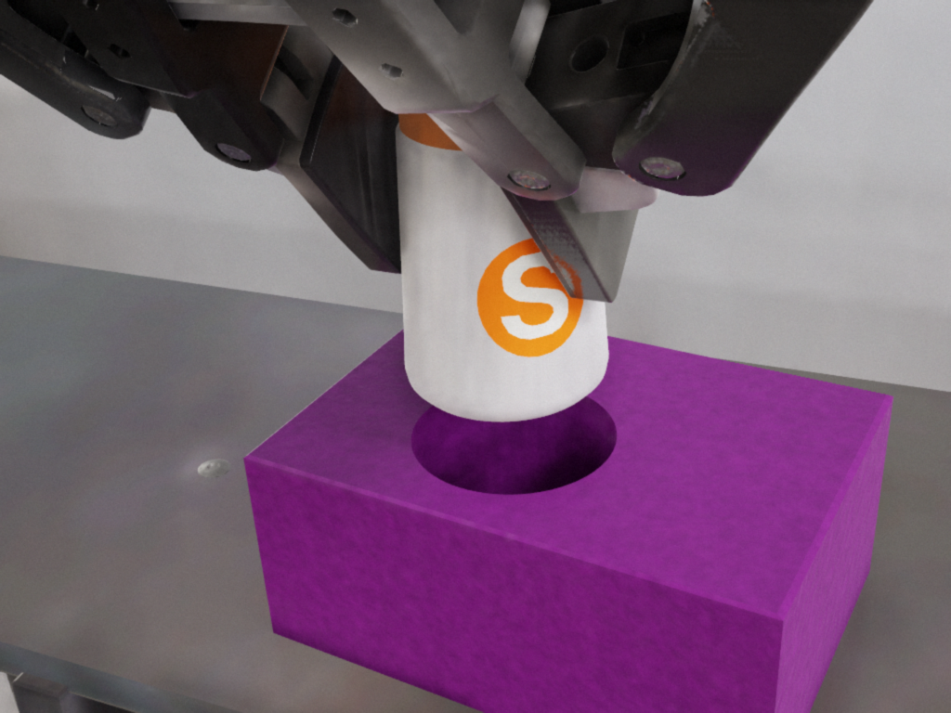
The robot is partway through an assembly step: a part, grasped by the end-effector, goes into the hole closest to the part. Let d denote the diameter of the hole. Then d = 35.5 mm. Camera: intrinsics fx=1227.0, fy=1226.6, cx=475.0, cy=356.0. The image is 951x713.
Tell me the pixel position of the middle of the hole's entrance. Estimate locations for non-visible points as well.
x=513, y=434
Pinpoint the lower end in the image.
x=507, y=374
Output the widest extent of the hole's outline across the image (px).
205 px
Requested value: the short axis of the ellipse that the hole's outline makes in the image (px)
112 px
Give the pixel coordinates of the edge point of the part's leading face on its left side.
x=411, y=379
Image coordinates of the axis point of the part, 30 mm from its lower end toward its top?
x=498, y=214
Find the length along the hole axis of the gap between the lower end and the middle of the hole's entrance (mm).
9.3 mm
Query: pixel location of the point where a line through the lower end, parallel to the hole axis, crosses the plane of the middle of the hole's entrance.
x=509, y=420
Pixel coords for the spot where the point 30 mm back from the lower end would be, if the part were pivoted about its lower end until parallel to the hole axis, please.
x=500, y=213
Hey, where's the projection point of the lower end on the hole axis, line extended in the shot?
x=511, y=388
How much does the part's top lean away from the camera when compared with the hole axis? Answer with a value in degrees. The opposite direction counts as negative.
-1
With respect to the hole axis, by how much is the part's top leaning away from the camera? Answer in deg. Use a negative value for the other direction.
-1
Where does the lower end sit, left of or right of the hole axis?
Left
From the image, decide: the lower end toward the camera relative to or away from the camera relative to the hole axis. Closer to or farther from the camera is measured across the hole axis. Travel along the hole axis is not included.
Away
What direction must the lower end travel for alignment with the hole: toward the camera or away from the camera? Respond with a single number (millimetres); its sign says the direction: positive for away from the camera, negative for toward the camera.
-4.6
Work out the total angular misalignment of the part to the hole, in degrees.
1 degree
